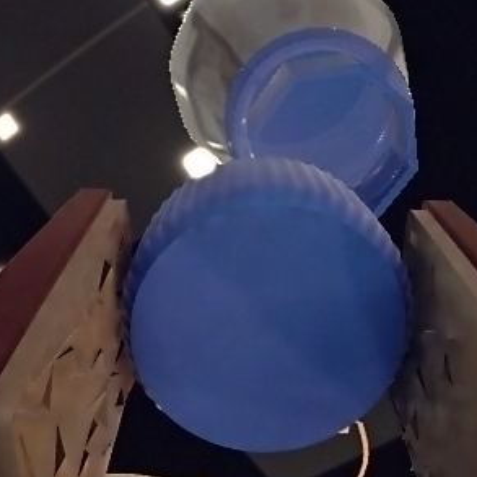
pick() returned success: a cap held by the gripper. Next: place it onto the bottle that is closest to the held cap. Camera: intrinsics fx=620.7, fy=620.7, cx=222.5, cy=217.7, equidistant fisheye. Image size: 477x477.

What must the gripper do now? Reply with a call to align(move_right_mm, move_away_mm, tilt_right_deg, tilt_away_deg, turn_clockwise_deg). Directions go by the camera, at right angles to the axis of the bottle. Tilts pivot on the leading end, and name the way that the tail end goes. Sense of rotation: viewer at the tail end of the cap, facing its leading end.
align(13.8, -8.1, -2, 5, 0)

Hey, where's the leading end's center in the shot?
(262, 280)

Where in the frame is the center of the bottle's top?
(336, 149)

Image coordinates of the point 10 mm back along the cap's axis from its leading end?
(266, 314)

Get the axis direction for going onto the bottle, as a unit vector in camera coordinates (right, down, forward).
[0.02, -0.36, 0.93]

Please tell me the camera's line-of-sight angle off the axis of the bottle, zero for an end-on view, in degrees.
18

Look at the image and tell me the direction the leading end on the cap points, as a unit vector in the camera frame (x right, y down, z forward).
[0.02, -0.27, 0.96]

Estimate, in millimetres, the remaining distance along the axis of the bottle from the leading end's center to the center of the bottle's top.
17.0 mm

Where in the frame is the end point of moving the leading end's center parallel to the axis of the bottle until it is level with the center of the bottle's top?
(258, 227)

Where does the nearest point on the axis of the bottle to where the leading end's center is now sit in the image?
(358, 188)
